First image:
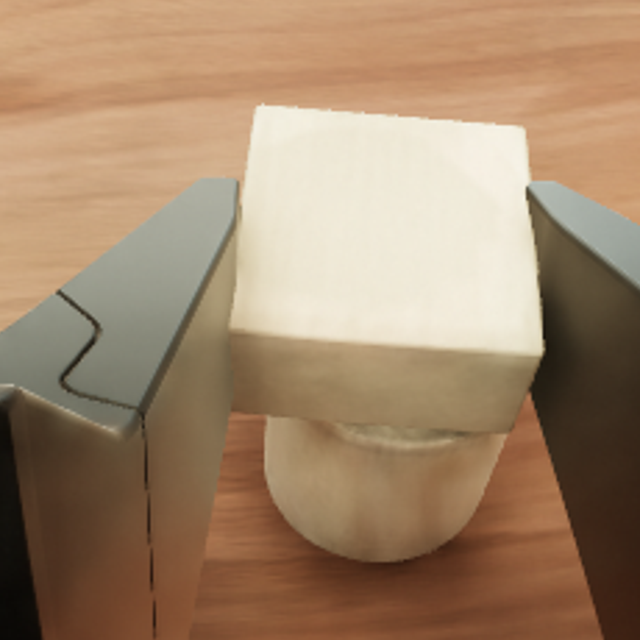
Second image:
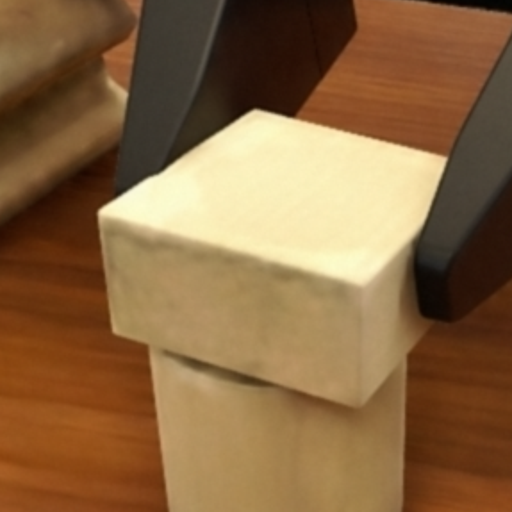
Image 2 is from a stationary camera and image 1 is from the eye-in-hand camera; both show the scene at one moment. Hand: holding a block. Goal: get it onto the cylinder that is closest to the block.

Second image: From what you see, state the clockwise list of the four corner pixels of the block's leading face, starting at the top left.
(110, 335), (258, 219), (474, 278), (360, 412)

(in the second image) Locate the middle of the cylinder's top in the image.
(279, 309)

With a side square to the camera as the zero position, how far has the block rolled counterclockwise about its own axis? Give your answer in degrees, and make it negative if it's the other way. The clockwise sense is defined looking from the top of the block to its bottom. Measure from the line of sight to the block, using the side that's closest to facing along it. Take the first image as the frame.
6

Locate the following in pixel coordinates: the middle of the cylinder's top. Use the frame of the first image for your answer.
(405, 328)

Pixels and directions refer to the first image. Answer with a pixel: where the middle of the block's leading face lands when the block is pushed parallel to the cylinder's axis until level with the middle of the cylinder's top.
(372, 320)

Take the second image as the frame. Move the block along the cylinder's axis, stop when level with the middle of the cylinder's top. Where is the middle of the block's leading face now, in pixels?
(304, 320)

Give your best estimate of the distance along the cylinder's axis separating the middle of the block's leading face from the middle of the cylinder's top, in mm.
2.1 mm

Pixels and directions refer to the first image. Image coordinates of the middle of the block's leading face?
(374, 308)

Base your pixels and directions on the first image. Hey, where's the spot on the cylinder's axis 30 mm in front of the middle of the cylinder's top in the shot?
(448, 125)

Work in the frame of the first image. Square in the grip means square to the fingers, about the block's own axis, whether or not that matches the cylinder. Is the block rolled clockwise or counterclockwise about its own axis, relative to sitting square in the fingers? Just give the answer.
Clockwise

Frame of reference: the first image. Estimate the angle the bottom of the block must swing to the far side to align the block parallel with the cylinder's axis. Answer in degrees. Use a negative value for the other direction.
-1

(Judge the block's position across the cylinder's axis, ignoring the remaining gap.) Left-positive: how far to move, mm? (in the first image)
-3.7 mm

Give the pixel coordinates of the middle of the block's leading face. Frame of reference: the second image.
(303, 305)

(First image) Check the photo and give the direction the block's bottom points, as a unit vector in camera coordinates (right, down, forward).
[0.00, 0.72, 0.70]

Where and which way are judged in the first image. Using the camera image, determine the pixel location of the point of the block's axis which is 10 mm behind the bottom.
(384, 249)

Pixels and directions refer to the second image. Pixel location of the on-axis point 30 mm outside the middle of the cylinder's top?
(264, 57)

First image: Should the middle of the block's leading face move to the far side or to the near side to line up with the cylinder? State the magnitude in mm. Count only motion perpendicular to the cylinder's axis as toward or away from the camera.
Near side, 0.3 mm

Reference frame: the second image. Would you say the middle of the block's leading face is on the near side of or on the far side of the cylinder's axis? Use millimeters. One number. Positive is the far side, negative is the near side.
-2.5

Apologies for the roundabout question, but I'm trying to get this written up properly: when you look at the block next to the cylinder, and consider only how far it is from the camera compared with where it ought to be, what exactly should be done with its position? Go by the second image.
Move it farther from the camera

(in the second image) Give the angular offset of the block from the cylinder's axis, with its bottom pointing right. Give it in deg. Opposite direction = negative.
-1
